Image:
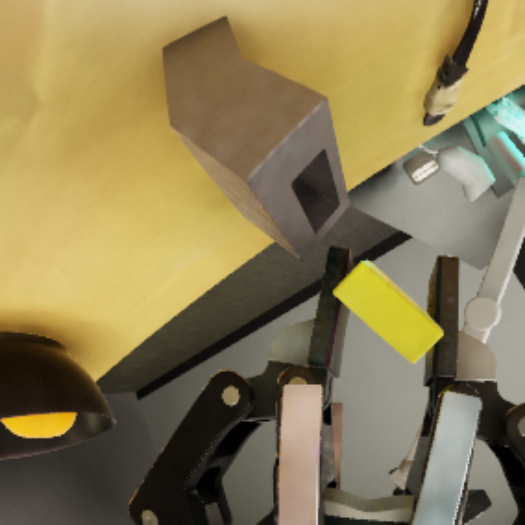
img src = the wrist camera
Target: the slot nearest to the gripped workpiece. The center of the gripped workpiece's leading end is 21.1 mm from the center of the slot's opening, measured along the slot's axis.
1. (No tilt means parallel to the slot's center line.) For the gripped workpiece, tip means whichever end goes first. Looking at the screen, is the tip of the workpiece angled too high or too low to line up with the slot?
Too high
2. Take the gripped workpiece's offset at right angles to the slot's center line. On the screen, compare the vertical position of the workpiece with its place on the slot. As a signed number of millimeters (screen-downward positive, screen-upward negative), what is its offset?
+13.4 mm
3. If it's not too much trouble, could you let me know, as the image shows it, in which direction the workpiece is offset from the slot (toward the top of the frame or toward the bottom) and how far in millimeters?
Toward the bottom of the frame, 13.4 mm
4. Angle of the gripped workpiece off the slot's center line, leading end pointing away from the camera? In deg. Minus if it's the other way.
-8
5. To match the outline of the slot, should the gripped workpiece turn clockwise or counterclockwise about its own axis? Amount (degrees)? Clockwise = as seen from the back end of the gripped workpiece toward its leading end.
clockwise, 14°
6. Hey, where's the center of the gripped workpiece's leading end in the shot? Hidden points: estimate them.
(352, 272)
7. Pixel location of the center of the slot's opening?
(319, 195)
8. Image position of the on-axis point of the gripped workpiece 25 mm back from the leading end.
(414, 330)
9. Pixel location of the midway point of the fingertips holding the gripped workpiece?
(393, 265)
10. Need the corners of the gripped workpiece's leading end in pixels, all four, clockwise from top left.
(360, 256), (369, 259), (346, 285), (328, 290)
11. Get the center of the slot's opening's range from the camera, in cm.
10.9 cm
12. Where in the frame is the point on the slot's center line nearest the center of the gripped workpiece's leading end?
(375, 232)
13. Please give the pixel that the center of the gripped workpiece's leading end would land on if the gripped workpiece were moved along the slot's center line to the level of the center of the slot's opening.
(299, 234)
